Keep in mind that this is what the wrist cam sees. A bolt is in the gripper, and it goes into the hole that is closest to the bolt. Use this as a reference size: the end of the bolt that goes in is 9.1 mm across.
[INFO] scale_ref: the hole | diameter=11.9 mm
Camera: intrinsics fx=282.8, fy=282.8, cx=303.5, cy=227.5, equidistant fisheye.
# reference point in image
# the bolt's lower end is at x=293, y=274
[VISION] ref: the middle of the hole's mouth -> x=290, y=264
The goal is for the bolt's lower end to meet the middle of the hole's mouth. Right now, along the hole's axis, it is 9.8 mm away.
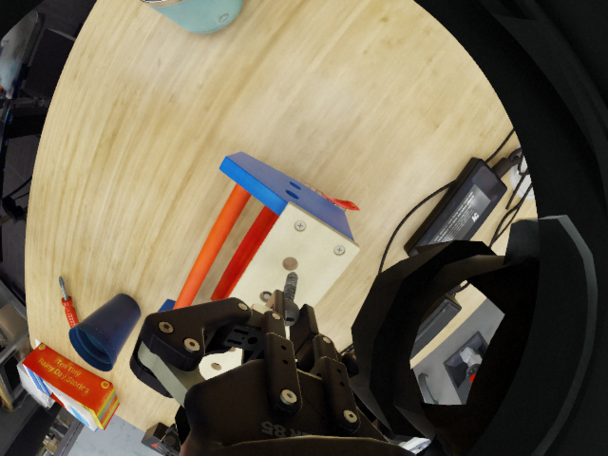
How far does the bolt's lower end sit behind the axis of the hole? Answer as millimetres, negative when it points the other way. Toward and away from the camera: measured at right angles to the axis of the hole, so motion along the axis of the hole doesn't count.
4
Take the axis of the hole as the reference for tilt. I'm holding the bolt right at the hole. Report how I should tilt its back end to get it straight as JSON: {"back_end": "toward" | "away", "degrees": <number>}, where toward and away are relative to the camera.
{"back_end": "toward", "degrees": 7}
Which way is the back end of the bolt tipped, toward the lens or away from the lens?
Away from the lens
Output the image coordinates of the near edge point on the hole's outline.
x=291, y=257
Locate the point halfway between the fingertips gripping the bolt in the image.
x=286, y=308
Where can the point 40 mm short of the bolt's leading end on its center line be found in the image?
x=285, y=307
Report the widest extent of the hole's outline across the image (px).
15 px
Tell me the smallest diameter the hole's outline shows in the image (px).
13 px
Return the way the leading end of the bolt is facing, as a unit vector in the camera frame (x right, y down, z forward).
[0.10, -0.44, 0.89]
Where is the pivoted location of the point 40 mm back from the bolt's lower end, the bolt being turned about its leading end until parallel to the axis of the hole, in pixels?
x=289, y=303
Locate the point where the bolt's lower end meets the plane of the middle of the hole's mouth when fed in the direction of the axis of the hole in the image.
x=294, y=268
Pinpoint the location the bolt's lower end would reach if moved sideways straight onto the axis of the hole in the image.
x=289, y=269
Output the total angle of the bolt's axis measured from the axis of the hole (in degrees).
7°
